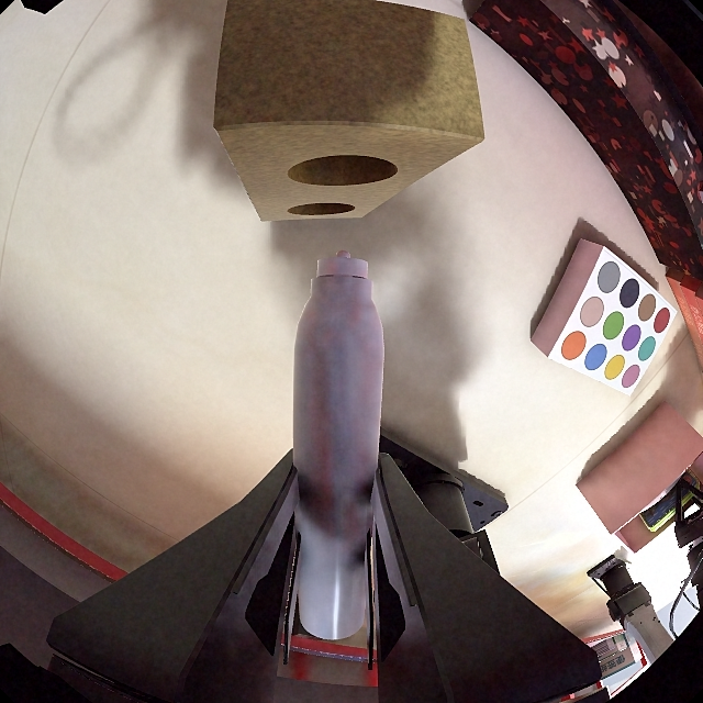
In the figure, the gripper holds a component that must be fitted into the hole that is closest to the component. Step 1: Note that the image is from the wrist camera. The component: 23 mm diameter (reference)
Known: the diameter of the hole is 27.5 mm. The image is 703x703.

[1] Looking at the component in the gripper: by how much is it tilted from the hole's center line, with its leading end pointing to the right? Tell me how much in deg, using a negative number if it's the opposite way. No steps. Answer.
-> +4
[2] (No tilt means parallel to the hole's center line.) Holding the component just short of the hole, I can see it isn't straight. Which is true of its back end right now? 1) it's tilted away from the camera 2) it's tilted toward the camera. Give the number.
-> 2
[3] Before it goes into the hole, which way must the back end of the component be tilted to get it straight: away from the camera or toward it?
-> The back end must be tilted 9° away from the camera.
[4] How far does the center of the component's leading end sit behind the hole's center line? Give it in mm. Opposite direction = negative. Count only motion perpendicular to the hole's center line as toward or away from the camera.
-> +3.0
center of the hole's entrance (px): [342, 172]
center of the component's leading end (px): [343, 249]
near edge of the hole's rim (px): [342, 155]
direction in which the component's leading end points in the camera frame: [0.04, -1.00, -0.09]
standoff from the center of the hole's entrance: 19.8 mm
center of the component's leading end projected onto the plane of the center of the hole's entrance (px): [340, 175]
